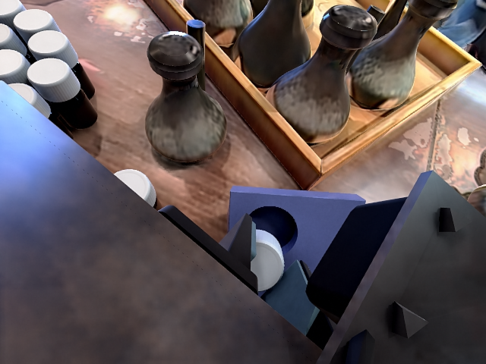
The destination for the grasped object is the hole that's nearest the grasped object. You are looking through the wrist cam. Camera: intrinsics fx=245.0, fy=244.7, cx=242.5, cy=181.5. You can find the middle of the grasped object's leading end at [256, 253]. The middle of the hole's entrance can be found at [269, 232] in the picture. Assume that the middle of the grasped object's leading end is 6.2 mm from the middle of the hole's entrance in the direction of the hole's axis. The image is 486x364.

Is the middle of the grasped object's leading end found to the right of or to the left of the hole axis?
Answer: Left
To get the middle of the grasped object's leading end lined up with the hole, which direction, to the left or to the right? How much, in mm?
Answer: Right, 7 mm
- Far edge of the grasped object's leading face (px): [256, 277]
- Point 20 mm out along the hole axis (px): [271, 249]
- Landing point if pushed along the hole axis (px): [256, 248]
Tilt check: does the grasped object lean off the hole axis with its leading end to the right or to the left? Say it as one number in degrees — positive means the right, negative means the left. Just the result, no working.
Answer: -1.5
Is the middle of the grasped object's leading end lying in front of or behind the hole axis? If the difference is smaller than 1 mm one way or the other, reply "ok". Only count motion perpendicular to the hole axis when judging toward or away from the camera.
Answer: Behind
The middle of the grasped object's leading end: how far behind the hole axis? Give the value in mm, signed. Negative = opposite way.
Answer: 10
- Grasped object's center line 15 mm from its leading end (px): [256, 266]
